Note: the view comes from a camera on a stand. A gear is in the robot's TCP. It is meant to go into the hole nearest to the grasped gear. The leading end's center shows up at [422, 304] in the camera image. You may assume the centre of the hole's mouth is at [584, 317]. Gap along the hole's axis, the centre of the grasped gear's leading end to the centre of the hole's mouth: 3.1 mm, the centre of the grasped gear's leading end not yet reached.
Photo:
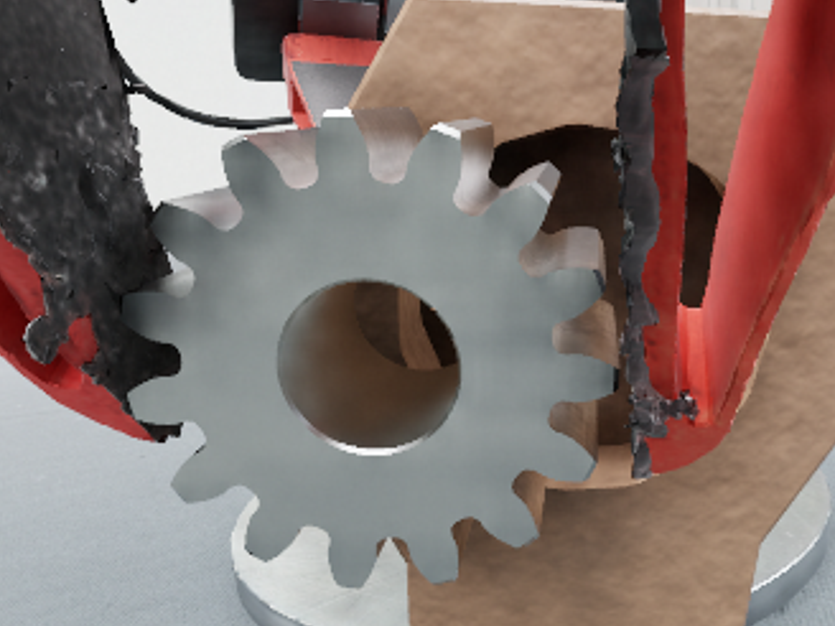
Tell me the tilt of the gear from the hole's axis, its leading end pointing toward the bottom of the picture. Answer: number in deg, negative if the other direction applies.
0
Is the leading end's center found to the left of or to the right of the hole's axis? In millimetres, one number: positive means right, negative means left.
-18.0
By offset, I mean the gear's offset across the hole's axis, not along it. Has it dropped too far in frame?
No
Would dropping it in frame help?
Yes
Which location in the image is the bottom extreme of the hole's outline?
[585, 490]
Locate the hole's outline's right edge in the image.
[771, 316]
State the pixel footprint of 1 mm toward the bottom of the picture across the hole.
8.4
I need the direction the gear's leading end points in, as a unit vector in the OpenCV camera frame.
[-0.01, -0.27, 0.96]
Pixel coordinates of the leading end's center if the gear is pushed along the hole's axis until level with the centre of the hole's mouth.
[427, 299]
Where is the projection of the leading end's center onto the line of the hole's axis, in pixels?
[584, 323]
